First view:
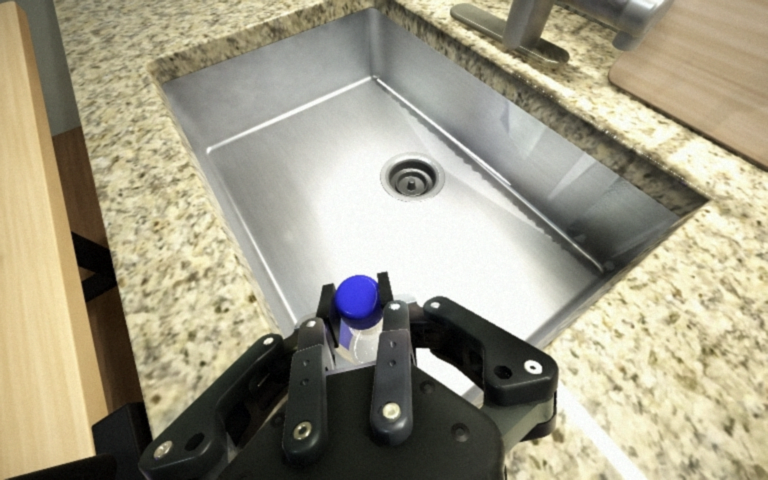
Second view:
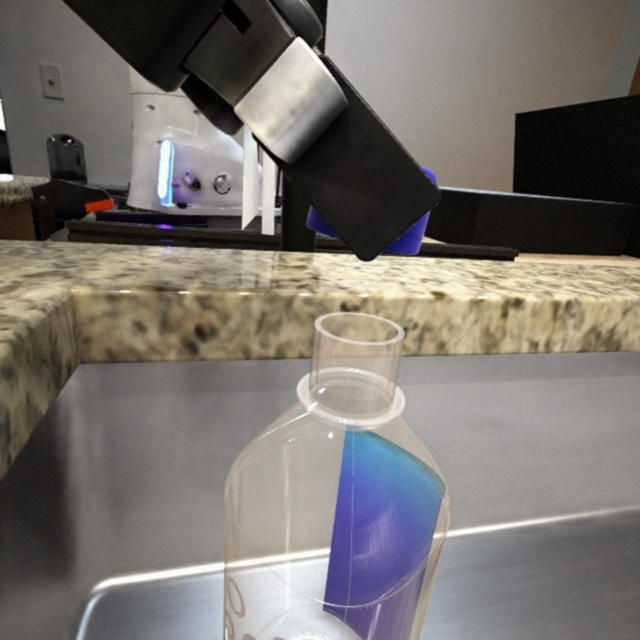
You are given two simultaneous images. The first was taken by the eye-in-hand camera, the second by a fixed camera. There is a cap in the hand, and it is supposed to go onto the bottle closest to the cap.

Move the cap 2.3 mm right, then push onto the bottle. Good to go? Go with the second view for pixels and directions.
Not yet. Swing the cap's rear end 8.1° left and 2.3° toward the camera, pivoting on its bottom. Then make that move, and slide it straight on.
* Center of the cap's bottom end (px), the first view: [362, 307]
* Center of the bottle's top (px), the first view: [365, 312]
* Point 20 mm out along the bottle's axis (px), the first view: [362, 305]
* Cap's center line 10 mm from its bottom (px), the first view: [360, 300]
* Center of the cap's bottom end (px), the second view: [361, 238]
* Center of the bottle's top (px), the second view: [359, 327]
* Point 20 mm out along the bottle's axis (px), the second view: [368, 256]
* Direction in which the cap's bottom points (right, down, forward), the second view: [-0.23, 0.92, 0.31]
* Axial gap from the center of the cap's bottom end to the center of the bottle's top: 24.3 mm
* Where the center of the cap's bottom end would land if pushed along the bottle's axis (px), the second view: [351, 325]
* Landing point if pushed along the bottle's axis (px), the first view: [366, 315]
